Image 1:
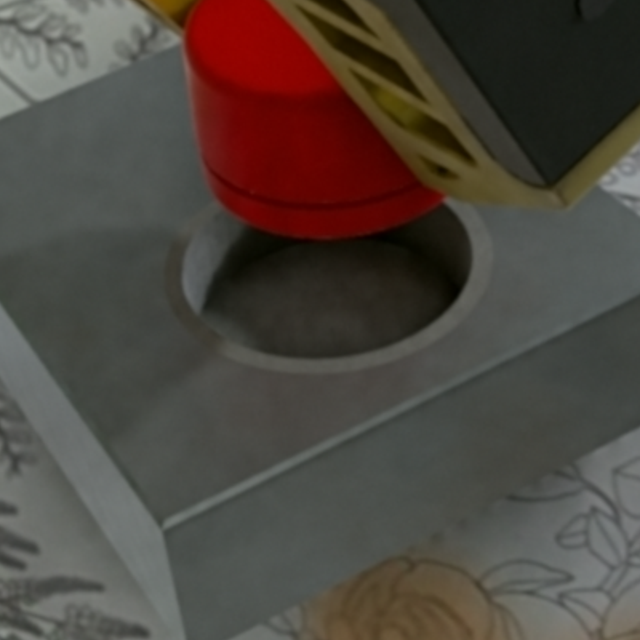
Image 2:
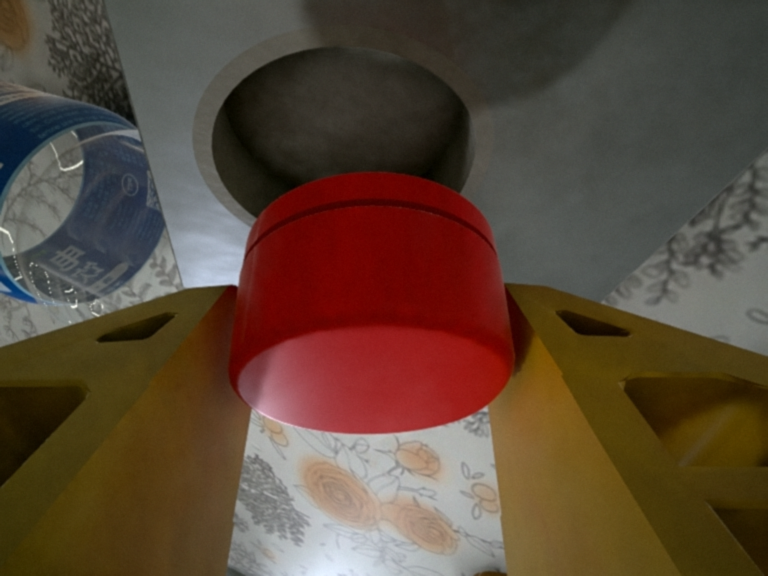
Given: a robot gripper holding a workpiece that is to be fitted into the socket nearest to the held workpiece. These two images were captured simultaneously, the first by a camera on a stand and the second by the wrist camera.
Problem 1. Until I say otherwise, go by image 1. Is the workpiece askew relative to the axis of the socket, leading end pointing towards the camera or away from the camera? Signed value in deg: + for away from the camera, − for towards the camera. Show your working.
If it were straight, the workpiece would be seen about 55° from end-on
It's seen about 53° from end-on
Its tail end leans 55 - 53 = 2° towards the camera, so its leading end points away from the camera
So: +2
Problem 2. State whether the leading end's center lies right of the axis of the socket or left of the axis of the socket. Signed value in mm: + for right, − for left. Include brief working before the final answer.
Leading end at (339, 148), socket at (324, 259)
Gap along the axis ≈ 10.7 mm
Pushed straight in, it lands at (343, 226)
Its miss has a component of 20.6 px right
Scale that way ≈ 8.99 px/mm
Offset = 20.6 / 8.99 = 2.3 mm
So: +2.3
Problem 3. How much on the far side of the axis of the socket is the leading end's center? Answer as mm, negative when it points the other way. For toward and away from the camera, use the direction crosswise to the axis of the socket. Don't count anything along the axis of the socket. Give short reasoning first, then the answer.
Image 1: leading end at (339, 148), socket at (324, 259)
Image 2: leading end at (371, 262), socket at (347, 167)
Let g be the gap along the axis, d the offset away from image 1's camera, and s the offset to the right in image 1
s ≈ 2.3 mm
In image 1 it looks 11.7 mm out along the axis: 0.77 g + 0.64 d - 0.01 s = 11.7
In image 2 it looks 2.9 mm across the axis (right is positive): 0.8 d - 0.6 s = 2.9
Solving: g = 10.8 mm, d = 5.3 mm
So: +5.3
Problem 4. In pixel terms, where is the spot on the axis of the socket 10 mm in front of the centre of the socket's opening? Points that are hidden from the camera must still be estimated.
(319, 185)
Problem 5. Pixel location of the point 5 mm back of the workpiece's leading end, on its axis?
(335, 109)
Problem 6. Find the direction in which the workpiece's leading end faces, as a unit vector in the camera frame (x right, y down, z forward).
[0.18, 0.63, 0.75]
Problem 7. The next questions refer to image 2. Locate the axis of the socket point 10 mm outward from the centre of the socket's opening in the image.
(347, 231)
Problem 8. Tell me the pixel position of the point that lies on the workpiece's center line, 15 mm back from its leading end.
(373, 376)
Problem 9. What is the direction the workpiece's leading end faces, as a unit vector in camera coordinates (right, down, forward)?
[-0.03, -0.83, 0.56]
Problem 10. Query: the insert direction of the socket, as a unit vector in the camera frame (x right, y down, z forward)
[-0.04, -0.85, 0.53]
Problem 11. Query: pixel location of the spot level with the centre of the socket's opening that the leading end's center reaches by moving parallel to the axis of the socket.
(369, 196)
